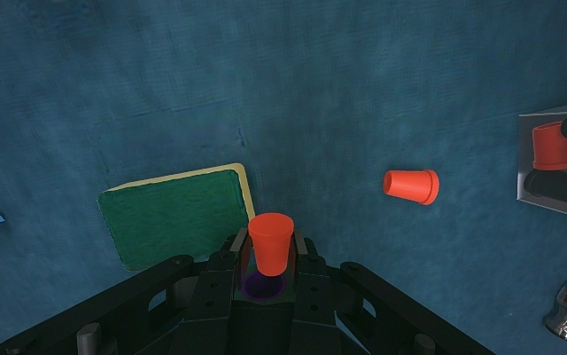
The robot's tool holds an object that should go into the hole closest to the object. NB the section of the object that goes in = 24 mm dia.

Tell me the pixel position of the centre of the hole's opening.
(263, 283)

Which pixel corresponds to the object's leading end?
(272, 266)

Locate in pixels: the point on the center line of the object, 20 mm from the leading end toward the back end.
(271, 241)

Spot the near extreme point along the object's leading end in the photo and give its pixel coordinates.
(273, 277)

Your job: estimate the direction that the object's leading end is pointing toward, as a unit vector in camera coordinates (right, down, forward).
[0.01, 0.95, 0.31]

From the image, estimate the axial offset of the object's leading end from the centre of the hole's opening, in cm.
1.51

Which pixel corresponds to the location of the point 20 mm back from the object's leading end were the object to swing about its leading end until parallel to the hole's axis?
(270, 239)

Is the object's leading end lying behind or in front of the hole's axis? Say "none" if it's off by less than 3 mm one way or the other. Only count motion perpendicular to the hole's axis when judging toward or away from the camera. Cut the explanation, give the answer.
none

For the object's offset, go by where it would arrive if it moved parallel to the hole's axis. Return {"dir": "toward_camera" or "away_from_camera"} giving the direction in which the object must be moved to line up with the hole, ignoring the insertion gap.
{"dir": "away_from_camera"}
